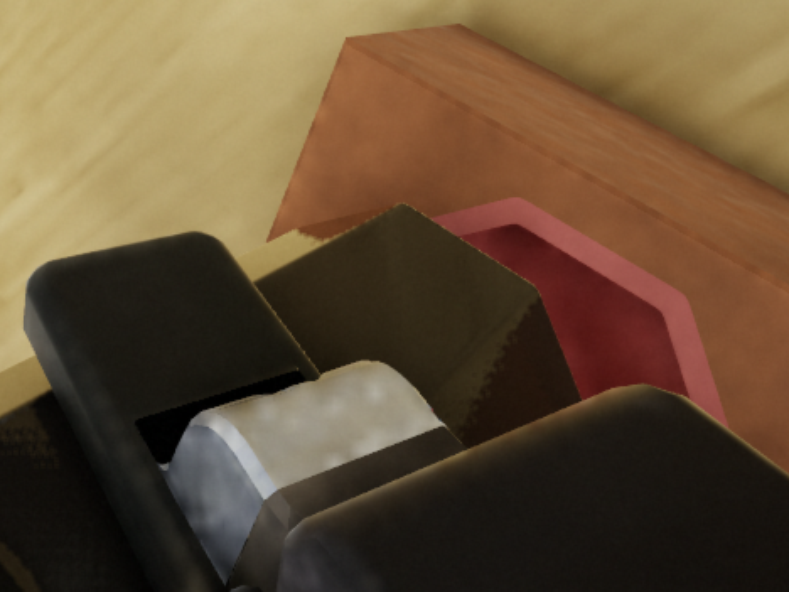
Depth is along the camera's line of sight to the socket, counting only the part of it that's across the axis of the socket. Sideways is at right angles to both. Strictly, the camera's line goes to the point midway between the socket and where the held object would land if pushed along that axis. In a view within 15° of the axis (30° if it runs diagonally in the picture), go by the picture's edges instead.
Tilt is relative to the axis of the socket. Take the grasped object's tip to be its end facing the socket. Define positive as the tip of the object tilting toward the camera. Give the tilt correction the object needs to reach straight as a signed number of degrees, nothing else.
-12
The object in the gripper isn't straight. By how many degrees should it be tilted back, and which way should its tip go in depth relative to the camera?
12°, tip away from the camera
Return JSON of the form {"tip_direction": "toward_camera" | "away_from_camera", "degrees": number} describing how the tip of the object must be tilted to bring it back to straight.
{"tip_direction": "away_from_camera", "degrees": 12}
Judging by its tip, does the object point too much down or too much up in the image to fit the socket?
up
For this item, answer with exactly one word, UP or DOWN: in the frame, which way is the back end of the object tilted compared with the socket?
DOWN
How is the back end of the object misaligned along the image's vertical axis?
Tilted down
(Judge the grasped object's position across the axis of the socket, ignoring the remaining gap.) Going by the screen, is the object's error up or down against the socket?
The error is up on the screen.
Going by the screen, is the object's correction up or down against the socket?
The correction is down on the screen.
